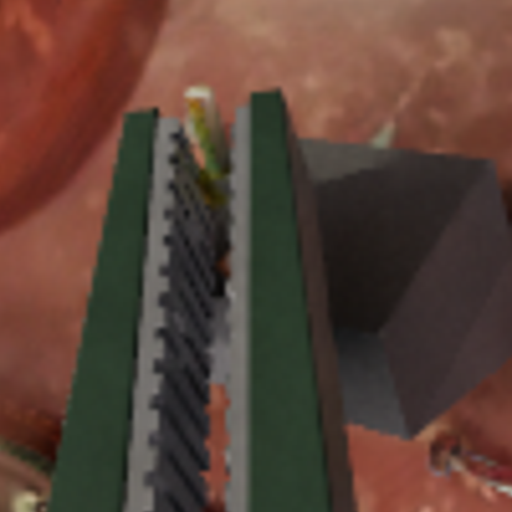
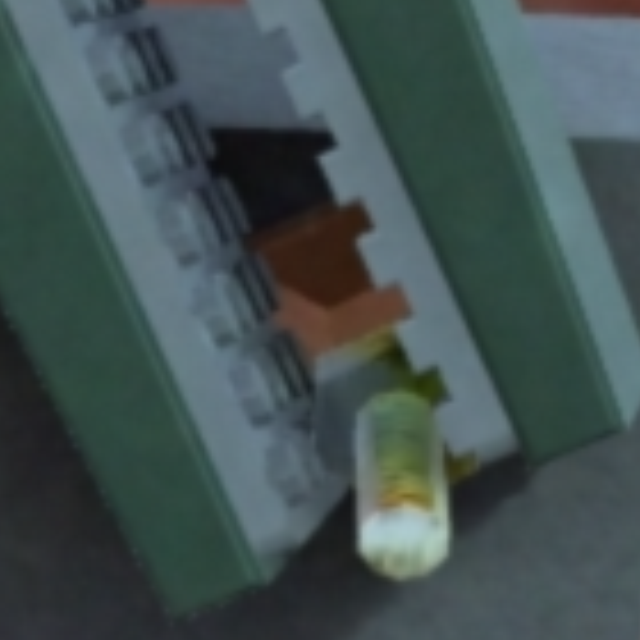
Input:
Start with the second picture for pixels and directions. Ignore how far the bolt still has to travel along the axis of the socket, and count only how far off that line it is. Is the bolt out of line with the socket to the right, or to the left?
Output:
right
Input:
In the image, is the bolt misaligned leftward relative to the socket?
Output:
No
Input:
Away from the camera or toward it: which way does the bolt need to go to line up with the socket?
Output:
toward
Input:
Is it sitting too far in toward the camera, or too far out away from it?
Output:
Too far out away from it
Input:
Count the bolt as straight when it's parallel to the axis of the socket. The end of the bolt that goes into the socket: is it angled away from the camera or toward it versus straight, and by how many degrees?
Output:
Away from the camera, 2°
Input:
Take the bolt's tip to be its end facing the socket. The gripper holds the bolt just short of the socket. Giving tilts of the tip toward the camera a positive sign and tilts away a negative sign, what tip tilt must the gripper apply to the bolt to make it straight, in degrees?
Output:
+2°
